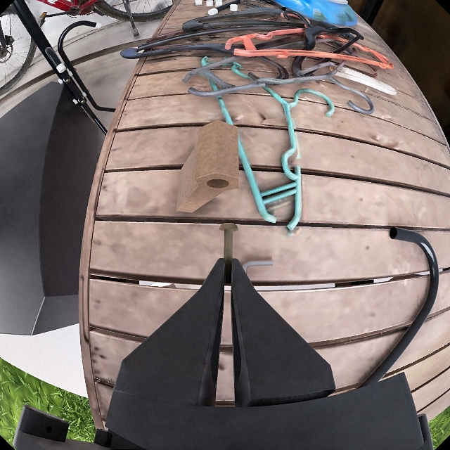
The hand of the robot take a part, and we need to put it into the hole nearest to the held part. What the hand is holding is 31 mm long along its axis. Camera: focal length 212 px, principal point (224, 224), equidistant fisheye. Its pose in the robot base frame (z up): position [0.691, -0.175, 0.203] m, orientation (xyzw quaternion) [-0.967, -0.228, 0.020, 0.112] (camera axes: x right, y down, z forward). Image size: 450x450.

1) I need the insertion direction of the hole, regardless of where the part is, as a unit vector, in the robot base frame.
[-0.44, 0.90, 0.00]
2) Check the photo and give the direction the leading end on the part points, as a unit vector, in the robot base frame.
[-0.43, 0.90, 0.02]
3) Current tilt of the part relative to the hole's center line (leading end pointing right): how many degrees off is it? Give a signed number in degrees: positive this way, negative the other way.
+1
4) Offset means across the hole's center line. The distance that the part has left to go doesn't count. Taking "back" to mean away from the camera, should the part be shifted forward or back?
forward
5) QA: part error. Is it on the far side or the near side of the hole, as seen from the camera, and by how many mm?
Far side, 3 mm
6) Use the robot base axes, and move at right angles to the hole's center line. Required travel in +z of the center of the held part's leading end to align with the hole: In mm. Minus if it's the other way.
+3
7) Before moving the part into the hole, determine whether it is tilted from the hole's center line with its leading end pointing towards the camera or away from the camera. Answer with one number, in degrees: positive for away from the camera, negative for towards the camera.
-1
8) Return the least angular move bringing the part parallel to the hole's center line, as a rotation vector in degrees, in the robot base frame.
[-1, 0, 1]
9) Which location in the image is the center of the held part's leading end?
(228, 223)
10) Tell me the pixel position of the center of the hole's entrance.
(217, 183)
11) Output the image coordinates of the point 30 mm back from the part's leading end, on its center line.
(227, 281)
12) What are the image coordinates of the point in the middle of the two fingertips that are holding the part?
(228, 266)
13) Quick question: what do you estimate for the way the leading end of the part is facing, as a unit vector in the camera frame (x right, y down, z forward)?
[0.02, -0.98, 0.21]
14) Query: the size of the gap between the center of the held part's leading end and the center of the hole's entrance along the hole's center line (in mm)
22 mm
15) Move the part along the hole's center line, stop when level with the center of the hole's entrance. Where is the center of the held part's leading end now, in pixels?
(228, 186)
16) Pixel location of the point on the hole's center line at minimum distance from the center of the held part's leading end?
(216, 222)
